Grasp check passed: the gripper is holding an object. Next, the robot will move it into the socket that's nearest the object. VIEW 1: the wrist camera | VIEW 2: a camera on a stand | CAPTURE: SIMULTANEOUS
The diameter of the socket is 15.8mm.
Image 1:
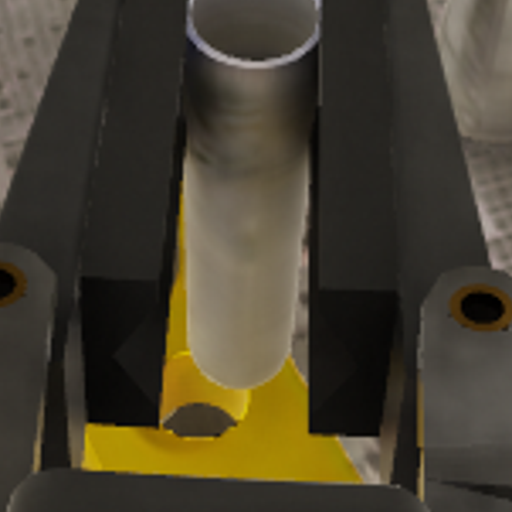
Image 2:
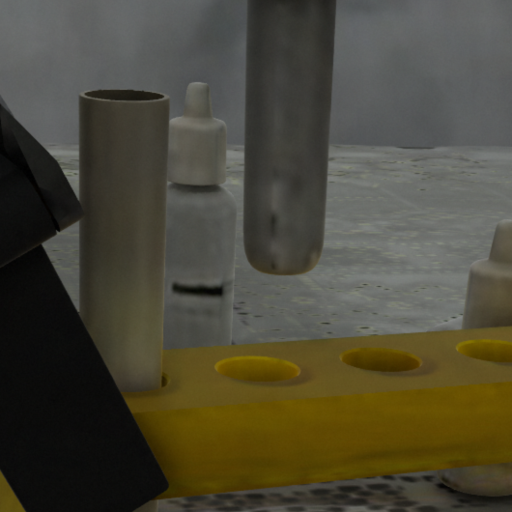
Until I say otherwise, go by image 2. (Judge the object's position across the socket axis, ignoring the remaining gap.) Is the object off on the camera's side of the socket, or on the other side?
the other side

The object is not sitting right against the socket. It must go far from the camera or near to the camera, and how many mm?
Near to the camera, by 6 mm.

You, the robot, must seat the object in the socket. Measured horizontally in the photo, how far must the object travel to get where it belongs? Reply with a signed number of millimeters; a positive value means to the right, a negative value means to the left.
-4 mm

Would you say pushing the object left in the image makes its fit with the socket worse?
No
